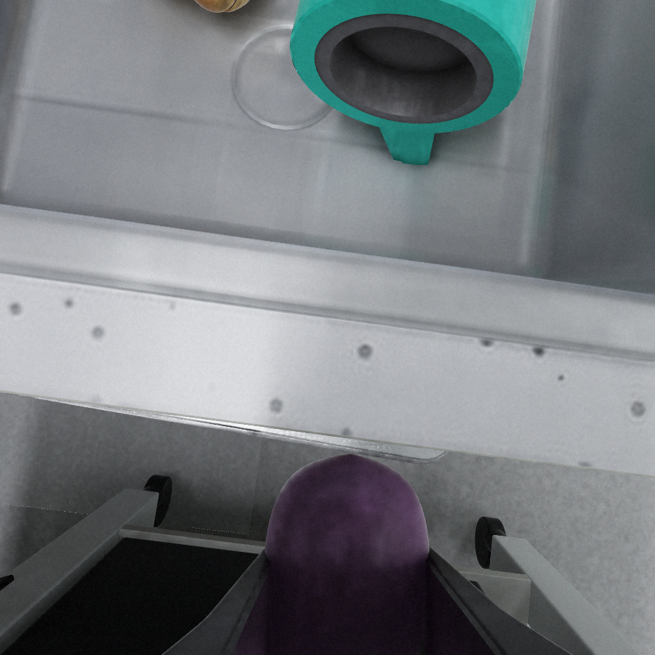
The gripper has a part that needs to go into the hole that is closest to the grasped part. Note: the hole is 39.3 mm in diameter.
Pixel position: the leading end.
(350, 453)
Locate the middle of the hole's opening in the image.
(401, 78)
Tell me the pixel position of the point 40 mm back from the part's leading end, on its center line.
(343, 636)
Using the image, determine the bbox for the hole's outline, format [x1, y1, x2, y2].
[329, 26, 476, 116]
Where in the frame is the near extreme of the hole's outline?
(409, 28)
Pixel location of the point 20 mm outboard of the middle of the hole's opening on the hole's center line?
(386, 149)
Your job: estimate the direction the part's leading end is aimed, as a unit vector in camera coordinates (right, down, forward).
[0.05, -0.99, 0.14]
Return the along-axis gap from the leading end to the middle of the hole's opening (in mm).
97 mm
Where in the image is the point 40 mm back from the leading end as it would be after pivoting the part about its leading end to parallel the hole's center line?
(315, 628)
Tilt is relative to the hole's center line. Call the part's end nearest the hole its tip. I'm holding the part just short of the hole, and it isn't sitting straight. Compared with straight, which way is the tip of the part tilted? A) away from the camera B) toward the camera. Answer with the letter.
A
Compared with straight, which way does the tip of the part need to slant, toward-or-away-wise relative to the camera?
Toward the camera
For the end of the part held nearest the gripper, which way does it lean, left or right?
right
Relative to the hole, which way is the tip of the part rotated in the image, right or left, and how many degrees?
Left, 9 degrees
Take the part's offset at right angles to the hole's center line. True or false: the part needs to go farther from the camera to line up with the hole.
True
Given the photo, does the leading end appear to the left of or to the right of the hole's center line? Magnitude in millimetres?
right, 6 mm
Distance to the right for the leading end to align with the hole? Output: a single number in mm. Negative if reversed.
-6
